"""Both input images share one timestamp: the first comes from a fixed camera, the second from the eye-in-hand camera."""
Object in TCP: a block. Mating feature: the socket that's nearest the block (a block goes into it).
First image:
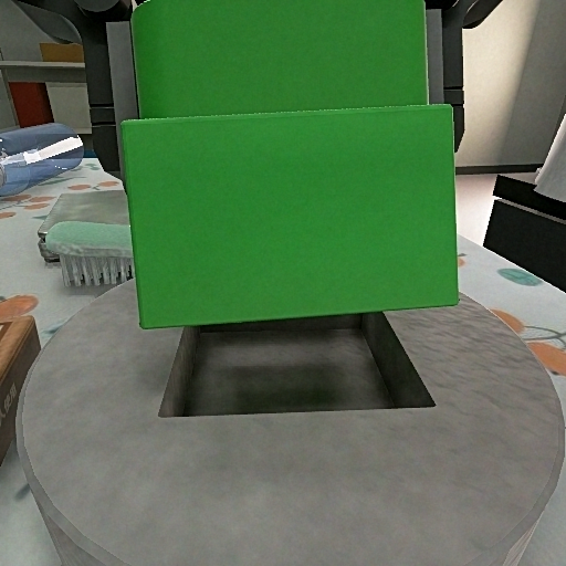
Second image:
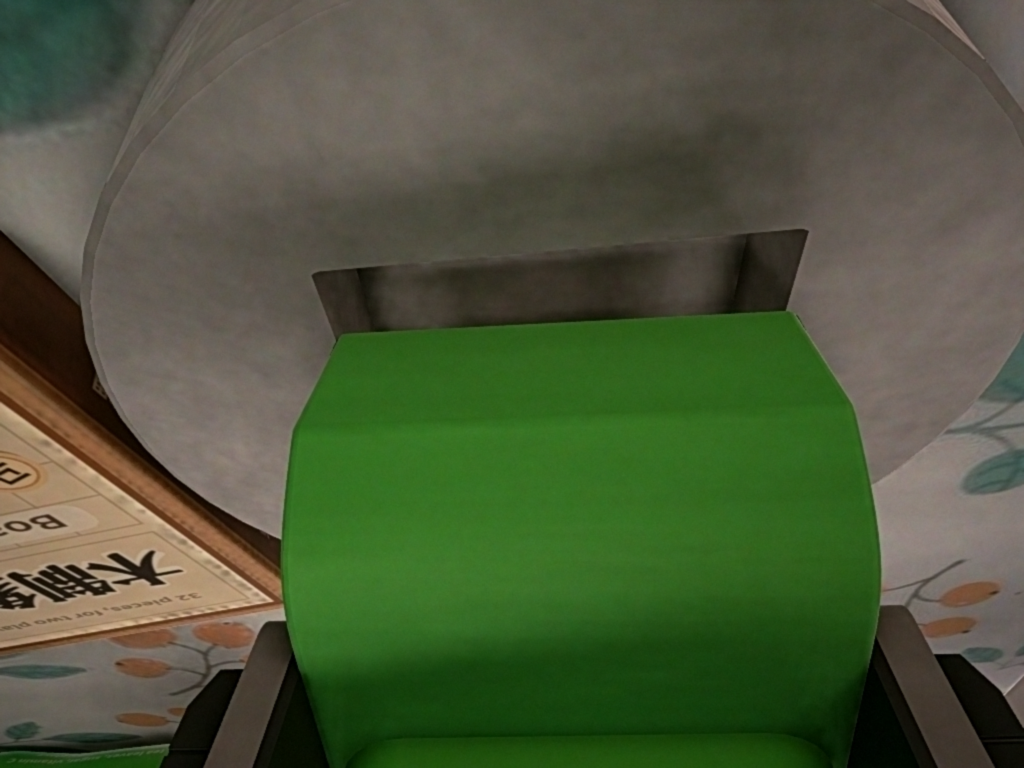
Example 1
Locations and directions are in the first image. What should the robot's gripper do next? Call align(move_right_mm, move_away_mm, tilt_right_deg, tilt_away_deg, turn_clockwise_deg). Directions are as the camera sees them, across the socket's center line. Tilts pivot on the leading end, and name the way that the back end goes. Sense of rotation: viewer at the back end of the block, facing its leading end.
align(-0.3, 6.2, 5, -22, 0)
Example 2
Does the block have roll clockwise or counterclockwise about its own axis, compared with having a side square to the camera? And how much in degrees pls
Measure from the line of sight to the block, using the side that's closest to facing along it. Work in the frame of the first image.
counterclockwise, 4 degrees
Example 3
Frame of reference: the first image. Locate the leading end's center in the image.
(291, 298)
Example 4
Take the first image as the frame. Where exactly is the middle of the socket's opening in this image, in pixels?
(289, 332)
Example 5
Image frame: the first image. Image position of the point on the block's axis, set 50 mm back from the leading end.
(278, 108)
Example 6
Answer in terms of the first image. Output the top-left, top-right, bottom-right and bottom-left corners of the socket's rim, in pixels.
(196, 285), (366, 282), (437, 407), (157, 417)
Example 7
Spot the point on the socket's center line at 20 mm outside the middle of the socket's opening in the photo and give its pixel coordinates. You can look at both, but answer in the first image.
(290, 272)
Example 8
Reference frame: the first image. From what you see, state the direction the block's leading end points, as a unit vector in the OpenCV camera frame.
[0.07, 0.99, 0.08]
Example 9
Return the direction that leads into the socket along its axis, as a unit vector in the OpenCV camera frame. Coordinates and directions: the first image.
[-0.01, 0.89, 0.45]
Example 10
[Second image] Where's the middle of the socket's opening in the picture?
(563, 400)
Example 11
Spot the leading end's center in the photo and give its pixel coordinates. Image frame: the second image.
(571, 503)
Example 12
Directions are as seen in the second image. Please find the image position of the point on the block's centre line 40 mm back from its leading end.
(580, 729)
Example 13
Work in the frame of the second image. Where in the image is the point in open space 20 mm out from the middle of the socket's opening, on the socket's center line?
(575, 510)
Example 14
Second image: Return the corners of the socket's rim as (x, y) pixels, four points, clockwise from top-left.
(310, 272), (809, 227), (734, 487), (401, 514)
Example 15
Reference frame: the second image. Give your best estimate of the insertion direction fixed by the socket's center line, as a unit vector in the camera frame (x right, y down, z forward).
[-0.05, -0.79, 0.62]
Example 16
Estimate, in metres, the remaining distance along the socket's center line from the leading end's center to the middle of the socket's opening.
0.015 m
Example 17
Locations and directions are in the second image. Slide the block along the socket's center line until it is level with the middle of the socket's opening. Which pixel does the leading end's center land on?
(562, 423)
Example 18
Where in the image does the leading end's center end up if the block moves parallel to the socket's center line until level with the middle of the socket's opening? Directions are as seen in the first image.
(289, 344)
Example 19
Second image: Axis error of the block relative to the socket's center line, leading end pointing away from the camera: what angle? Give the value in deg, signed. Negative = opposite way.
22
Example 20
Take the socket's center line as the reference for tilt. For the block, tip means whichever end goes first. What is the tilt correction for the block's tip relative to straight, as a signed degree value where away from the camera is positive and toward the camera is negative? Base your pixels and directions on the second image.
-22°
